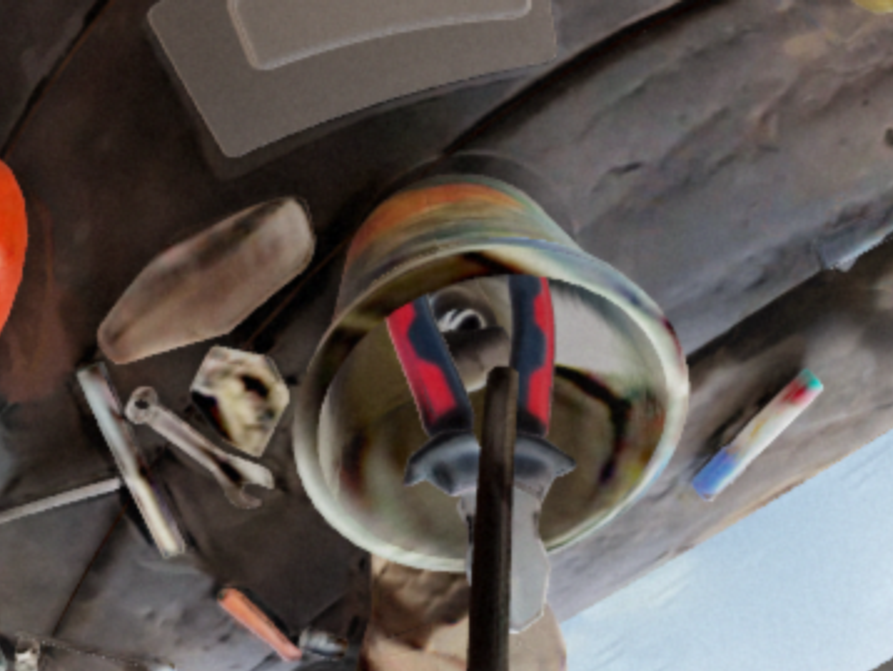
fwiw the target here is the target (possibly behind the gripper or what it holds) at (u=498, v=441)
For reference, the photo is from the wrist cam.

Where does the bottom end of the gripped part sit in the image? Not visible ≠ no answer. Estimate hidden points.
(502, 377)
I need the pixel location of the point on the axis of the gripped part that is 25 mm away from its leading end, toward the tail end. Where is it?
(500, 458)
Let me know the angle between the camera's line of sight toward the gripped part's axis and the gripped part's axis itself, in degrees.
44 degrees
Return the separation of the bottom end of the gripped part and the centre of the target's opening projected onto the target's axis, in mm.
4 mm
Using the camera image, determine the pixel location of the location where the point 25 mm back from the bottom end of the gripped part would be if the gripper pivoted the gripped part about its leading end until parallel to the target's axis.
(524, 439)
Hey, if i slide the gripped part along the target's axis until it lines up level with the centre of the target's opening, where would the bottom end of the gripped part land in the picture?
(499, 368)
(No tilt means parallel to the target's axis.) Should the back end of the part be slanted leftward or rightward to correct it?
It should be slanted rightward.
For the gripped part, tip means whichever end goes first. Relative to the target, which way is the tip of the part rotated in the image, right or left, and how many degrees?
Right, 14 degrees
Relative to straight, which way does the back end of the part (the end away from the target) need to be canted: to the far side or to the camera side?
Camera side
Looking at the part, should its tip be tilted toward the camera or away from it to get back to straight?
away
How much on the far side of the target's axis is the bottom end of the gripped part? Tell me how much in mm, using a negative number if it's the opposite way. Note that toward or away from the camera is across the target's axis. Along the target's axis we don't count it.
-22
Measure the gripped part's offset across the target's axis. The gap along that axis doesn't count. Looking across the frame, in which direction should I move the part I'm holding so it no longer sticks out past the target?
To the left.
